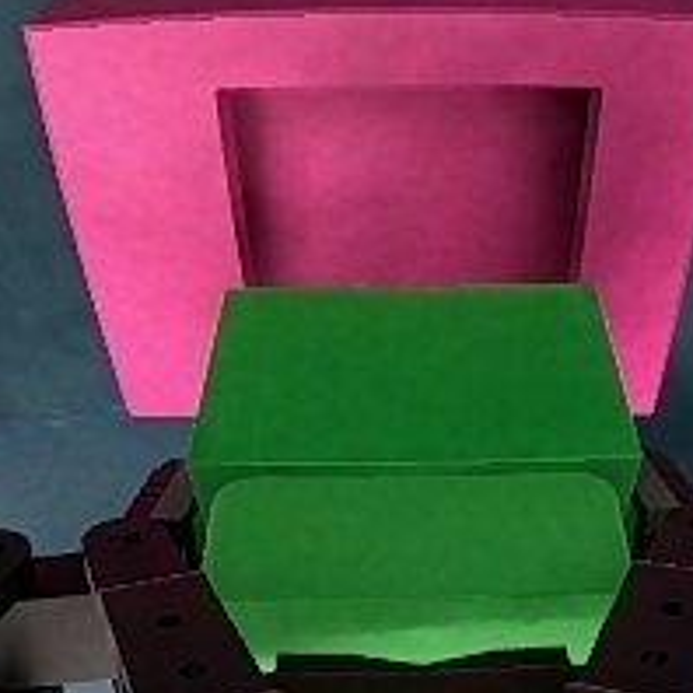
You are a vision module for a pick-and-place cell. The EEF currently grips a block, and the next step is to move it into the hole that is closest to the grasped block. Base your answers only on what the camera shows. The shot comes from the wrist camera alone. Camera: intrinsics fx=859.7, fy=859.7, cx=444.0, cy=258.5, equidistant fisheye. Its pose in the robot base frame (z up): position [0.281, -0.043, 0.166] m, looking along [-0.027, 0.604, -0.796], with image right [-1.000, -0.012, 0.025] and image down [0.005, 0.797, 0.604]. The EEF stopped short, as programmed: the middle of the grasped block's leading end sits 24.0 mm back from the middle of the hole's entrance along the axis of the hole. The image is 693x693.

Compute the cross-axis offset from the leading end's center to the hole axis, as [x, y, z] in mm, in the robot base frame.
[0.2, -21.8, 0.0]
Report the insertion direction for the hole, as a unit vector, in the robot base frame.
[0.00, 0.00, -1.00]
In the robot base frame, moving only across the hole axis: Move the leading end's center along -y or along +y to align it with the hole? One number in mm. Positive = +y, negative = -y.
-21.8
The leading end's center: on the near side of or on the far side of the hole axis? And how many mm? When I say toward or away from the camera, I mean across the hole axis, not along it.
far side, 21.7 mm
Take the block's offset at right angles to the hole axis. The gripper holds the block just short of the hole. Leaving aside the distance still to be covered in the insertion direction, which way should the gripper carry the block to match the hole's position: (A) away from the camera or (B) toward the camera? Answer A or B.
B
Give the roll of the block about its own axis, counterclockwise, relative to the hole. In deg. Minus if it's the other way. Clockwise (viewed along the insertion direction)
-0.3
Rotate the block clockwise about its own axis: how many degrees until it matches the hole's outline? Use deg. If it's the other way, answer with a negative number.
-0.3
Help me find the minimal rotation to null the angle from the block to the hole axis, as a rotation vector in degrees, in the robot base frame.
[0, 1, 0]
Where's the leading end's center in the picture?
(412, 413)
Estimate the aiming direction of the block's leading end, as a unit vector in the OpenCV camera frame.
[-0.04, -0.61, 0.79]
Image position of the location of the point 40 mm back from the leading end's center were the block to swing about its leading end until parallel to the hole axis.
(411, 598)
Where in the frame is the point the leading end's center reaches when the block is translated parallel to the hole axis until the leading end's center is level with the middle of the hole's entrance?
(412, 328)
